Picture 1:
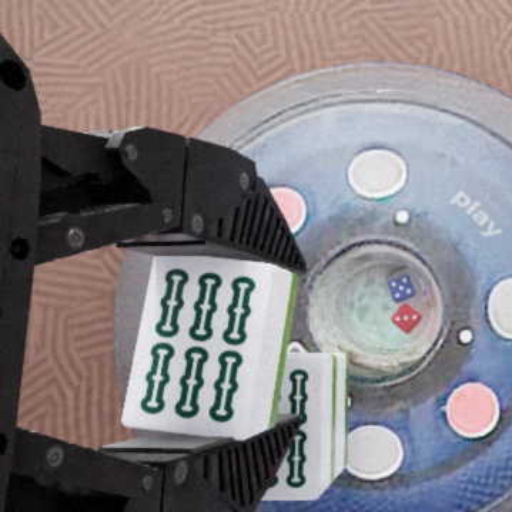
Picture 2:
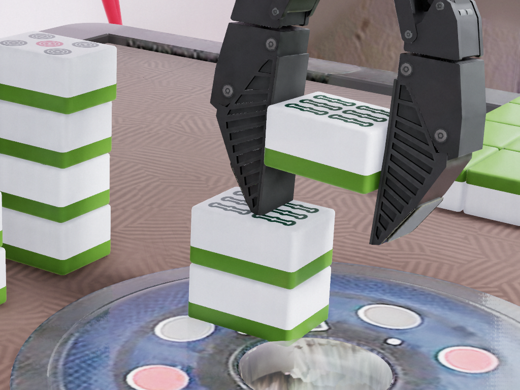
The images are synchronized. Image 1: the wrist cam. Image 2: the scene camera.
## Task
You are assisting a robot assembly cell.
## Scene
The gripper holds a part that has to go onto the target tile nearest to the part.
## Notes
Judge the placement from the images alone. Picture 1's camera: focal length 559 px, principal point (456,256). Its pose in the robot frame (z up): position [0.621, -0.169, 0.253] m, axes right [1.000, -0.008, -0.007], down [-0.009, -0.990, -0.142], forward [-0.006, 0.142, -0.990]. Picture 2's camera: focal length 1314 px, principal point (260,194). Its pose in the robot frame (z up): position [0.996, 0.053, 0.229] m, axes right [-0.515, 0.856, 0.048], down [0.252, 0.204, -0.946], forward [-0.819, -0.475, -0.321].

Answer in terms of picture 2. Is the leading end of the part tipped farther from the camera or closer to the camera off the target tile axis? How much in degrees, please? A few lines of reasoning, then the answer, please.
Leading end at (337,170)
20 mm back along its center line: (341,122)
If it were straight, that would be at (341,122)
The difference has a component of 0.1 px closer to the camera
At about 0.68 px/mm, that's 0.1 / 0.68 = 0.1 mm
Its tail end leans asin(0.1 / 20) = 0° that way
Answer: 0°
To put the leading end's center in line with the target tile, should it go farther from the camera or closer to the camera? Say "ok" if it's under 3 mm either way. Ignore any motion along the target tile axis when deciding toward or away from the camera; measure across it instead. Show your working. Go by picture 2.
Picture 2: leading end at (337,170), target tile at (263,207)
Picture 1: leading end at (233,343), target tile at (269,427)
Let g be the gap along the axis, d the offset away from picture 2's camera, and s the offset to the right in picture 2
s ≈ 29.0 mm
In picture 2 it looks 16.2 mm out along the axis: 0.94 g + 0.33 d - 0.01 s = 16.2
In picture 1 it looks 0.2 mm out along the axis: 0.34 g + 0.94 d + 0.05 s = 0.2
Solving: g = 20.6 mm, d = -8.8 mm
Answer: Farther
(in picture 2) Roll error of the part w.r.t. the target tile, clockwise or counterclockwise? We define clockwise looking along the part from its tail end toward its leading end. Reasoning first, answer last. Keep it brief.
Across its leading end, its midline runs from (288,156) to (390,185)
Matched to the target tile, that would run from (284,158) to (394,183)
So it's rolled about 7° clockwise
Answer: Clockwise
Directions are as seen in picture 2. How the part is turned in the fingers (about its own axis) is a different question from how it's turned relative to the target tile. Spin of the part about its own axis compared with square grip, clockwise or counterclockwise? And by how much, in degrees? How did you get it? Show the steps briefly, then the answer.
Across its leading end, its midline runs from (288,156) to (390,185)
Square in the fingers, that would run from (284,158) to (394,183)
So it's rolled about 7° clockwise
Answer: 7° clockwise
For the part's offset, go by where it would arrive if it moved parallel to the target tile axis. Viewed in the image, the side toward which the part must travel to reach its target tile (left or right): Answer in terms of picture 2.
Left
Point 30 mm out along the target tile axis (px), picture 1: (236,444)
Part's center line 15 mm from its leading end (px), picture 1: (214,343)
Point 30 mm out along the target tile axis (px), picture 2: (267,137)
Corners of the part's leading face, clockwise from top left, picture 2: (261,165), (313,147), (414,175), (364,196)
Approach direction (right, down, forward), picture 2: [-0.05, 0.95, 0.32]
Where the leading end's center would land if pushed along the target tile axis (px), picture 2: (334,219)
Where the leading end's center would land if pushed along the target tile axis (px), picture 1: (256,342)
